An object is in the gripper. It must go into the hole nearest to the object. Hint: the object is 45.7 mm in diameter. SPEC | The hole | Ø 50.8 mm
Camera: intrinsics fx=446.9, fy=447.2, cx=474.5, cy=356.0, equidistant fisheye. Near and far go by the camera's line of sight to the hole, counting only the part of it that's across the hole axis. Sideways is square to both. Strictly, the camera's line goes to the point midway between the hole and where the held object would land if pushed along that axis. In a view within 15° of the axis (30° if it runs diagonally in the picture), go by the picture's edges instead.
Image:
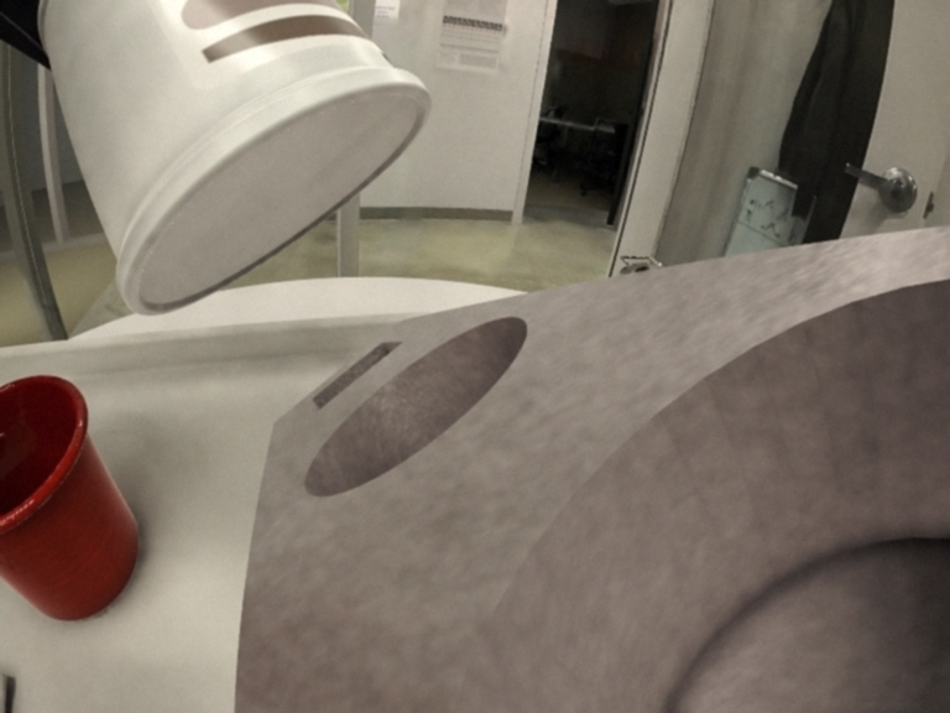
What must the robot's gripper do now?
Shift the object 23.4 mm to the far side. Then push it straight in.
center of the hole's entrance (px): (409, 398)
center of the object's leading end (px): (284, 209)
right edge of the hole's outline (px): (514, 317)
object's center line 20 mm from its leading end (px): (214, 99)
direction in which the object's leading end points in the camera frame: [0.55, 0.80, 0.24]
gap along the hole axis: 35.4 mm
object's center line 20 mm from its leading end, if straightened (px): (212, 99)
